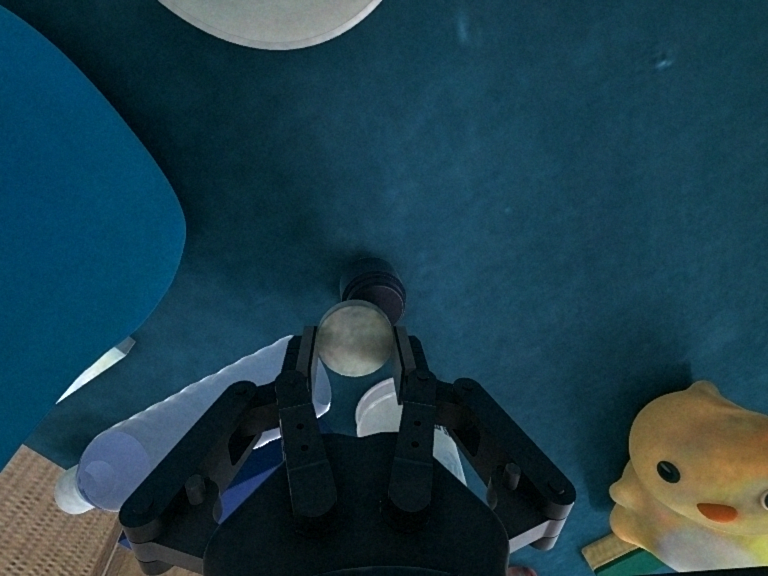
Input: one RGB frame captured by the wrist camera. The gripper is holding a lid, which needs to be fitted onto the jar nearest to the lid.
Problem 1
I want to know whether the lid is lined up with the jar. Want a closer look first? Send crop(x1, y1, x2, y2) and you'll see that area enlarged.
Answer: crop(260, 250, 440, 430)
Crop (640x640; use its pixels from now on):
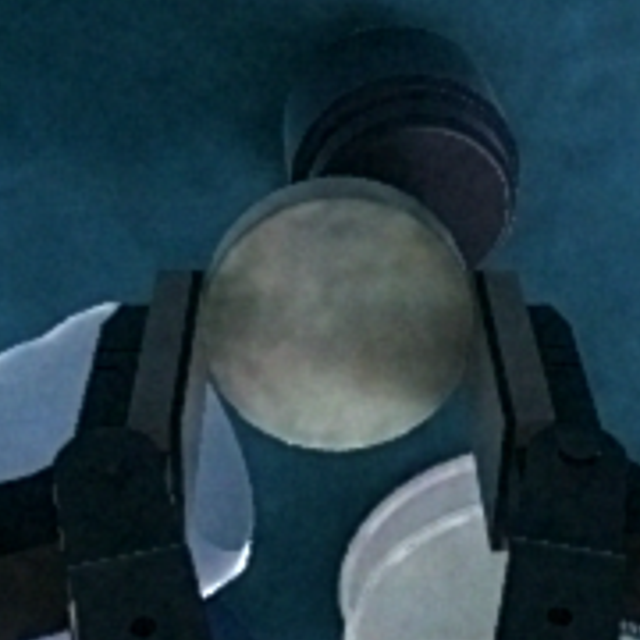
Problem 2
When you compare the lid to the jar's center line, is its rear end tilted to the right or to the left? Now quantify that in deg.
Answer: left, 2°
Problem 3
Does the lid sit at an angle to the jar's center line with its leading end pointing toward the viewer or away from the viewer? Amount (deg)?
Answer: away, 12°
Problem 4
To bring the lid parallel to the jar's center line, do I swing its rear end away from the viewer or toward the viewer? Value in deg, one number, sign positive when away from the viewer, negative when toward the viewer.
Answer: +12
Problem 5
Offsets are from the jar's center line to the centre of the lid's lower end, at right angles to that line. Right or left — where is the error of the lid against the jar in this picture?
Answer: Left
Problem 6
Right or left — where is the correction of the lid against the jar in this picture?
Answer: Right
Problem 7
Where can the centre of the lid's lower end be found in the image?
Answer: (337, 300)
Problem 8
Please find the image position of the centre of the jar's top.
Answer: (416, 213)
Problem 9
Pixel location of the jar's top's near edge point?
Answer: (397, 123)
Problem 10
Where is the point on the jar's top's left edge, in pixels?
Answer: (313, 237)
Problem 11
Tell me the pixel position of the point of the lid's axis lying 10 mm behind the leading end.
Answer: (339, 327)
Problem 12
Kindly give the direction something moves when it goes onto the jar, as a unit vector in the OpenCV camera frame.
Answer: [-0.16, -0.46, 0.87]
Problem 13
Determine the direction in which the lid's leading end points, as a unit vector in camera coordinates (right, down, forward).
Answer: [-0.09, -0.27, 0.96]
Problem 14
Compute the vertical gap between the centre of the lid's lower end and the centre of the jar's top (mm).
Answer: 18.8 mm
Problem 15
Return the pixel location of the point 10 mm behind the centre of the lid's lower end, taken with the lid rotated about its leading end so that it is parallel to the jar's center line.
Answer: (344, 339)
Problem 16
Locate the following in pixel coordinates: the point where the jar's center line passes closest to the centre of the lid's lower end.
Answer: (434, 276)
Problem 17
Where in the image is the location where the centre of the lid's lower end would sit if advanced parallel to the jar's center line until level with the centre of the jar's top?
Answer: (326, 235)
